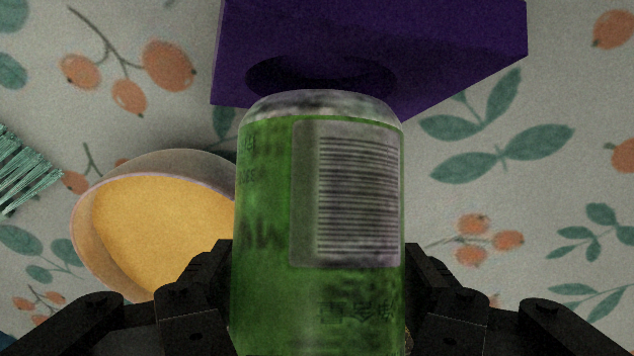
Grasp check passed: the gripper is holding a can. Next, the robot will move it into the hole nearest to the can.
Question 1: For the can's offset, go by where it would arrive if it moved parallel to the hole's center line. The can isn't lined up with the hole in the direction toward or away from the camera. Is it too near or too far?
Too near
